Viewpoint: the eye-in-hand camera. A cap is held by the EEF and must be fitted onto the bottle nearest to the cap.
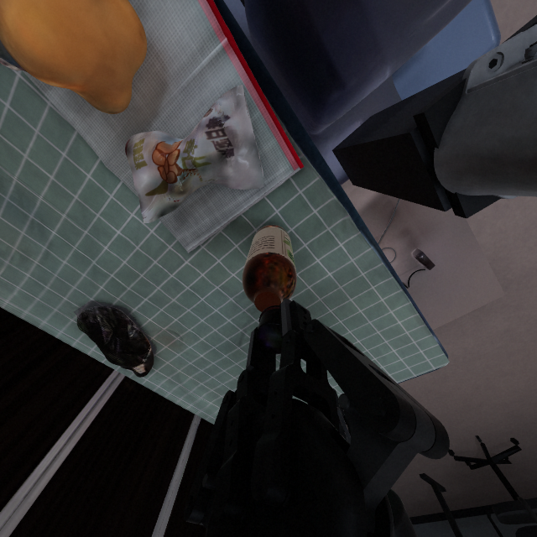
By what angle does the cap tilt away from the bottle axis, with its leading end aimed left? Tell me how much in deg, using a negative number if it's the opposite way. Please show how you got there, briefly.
Leading end at (278, 322)
20 mm back along its center line: (275, 338)
If it were straight, that would be at (279, 340)
The difference has a component of 3.8 px left
At about 1.32 px/mm, that's 3.8 / 1.32 = 2.9 mm
Its tail end leans asin(2.9 / 20) = 8° that way, so its leading end points right
=> -8

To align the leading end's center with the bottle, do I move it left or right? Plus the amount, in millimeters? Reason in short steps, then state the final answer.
Leading end at (278, 322), bottle at (267, 303)
Gap along the axis ≈ 28.7 mm
Pushed straight on, it lands at (278, 301)
Its miss has a component of 10.8 px right
Scale that way ≈ 1.02 px/mm
Offset = 10.8 / 1.02 = 10.6 mm
=> left, 10.6 mm

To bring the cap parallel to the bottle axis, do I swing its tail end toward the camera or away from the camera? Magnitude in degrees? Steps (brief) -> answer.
Leading end at (278, 322)
20 mm back along its center line: (275, 338)
If it were straight, that would be at (279, 340)
The difference has a component of 1.8 px toward the camera
At about 0.94 px/mm, that's 1.8 / 0.94 = 1.9 mm
Its tail end leans asin(1.9 / 20) = 5° that way, so its leading end points away from the camera
=> away, 5°

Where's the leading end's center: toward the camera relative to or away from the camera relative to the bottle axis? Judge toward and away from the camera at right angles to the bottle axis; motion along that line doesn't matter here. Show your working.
Leading end at (278, 322), bottle at (267, 303)
Gap along the axis ≈ 28.7 mm
Pushed straight on, it lands at (278, 301)
Its miss has a component of 2.2 px toward the camera
Scale that way ≈ 0.82 px/mm
Offset = 2.2 / 0.82 = 2.7 mm
=> toward

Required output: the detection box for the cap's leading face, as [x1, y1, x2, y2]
[259, 305, 298, 337]

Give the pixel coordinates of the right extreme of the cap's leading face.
(298, 324)

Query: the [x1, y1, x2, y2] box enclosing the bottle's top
[254, 291, 281, 313]

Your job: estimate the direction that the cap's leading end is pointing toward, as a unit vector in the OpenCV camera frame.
[0.18, -0.38, 0.91]

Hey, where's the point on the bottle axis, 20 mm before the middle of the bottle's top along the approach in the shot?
(266, 317)

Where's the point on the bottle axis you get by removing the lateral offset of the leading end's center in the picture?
(266, 324)

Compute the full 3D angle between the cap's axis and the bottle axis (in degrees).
10°
